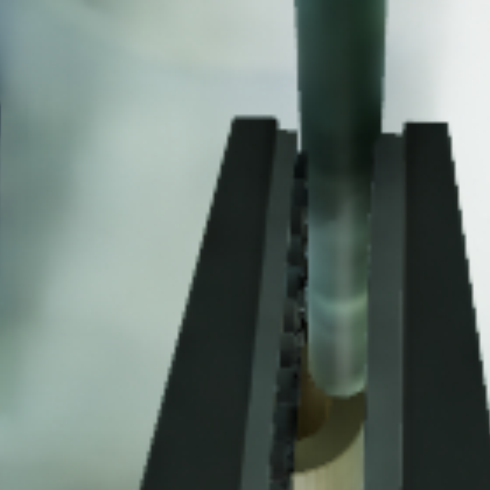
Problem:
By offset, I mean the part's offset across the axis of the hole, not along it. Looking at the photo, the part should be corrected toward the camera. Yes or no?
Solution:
Yes

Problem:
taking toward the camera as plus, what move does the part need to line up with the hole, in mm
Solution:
+4.3 mm

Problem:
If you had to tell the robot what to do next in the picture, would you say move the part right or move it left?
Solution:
I'd say move it left.

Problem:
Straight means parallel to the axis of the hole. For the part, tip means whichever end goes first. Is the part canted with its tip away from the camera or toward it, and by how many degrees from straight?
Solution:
Tip away from the camera, 9°

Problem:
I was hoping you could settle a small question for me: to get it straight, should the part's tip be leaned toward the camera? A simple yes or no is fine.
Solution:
Yes

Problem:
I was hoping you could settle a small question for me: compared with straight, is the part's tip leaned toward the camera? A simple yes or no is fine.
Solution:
No
